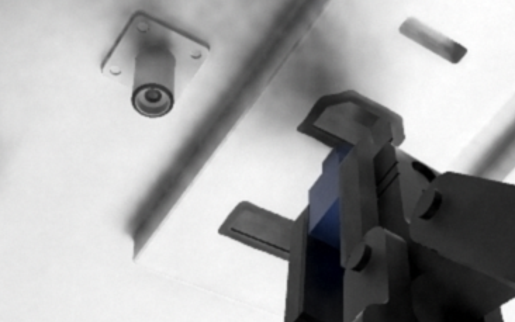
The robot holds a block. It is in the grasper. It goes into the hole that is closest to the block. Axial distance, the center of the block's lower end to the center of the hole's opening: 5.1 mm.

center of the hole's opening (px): [357, 127]
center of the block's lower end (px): [361, 166]
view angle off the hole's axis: 37°
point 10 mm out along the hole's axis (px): [363, 155]
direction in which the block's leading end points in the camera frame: [-0.07, -0.54, 0.84]
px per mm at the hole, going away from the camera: 3.5
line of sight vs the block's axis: 33°
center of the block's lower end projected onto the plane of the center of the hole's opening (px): [358, 153]
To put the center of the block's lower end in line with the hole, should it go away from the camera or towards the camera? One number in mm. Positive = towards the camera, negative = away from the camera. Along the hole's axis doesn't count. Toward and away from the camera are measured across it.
7.3
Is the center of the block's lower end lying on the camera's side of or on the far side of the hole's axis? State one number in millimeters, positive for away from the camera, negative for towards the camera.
7.3
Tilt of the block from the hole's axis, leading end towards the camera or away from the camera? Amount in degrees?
away, 7°
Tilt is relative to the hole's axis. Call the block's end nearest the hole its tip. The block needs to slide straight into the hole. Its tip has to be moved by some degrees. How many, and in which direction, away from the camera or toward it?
7 degrees, toward the camera.
